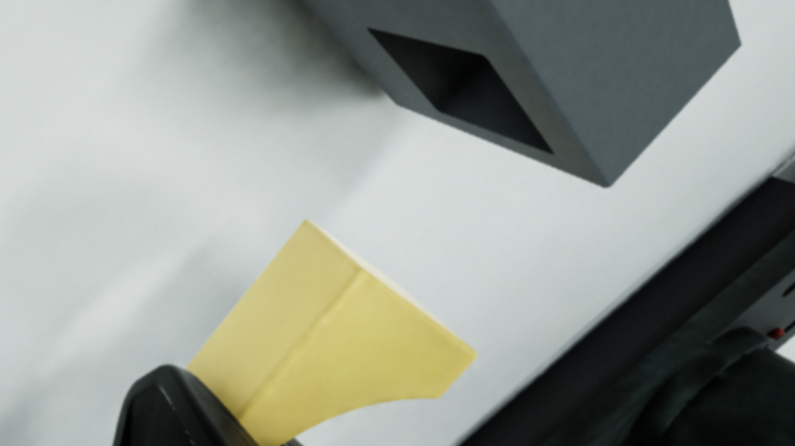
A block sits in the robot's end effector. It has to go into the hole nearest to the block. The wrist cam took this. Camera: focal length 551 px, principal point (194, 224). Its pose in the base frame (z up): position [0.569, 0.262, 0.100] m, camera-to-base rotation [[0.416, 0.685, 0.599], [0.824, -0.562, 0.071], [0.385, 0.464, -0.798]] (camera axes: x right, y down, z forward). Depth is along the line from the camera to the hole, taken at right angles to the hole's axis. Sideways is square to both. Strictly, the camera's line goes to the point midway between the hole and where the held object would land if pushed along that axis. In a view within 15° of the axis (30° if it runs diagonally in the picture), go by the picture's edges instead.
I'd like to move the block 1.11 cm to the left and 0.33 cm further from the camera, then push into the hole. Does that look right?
No. Roll the block 17 deg clockwise, as seen from its back end. Then make that move, and guide it straight in.
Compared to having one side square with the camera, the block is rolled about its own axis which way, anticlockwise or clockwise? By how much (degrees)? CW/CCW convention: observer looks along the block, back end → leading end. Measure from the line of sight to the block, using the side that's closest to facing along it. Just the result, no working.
Clockwise, 35 deg
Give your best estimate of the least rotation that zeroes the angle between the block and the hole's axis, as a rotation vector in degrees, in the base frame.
[0, 0, -1]
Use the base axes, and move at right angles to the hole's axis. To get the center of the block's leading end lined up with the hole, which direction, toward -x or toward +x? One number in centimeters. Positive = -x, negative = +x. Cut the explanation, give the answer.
+0.40
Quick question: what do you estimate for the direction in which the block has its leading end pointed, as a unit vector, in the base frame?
[-0.39, 0.92, 0.00]
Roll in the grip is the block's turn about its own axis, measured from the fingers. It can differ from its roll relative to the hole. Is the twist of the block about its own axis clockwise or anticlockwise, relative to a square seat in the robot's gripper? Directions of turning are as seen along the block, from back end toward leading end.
Anticlockwise
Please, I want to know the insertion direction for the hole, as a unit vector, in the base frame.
[-0.38, 0.93, 0.00]
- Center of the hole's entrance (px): (456, 88)
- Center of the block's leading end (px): (385, 279)
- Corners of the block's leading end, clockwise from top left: (305, 216), (401, 286), (482, 355), (363, 268)
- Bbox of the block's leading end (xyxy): [305, 216, 482, 355]
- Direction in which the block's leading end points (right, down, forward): [0.60, -0.78, -0.17]
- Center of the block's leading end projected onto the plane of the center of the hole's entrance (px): (521, 123)
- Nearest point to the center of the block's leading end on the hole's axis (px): (332, 237)
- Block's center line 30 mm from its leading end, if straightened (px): (270, 411)
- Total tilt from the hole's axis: 1 deg
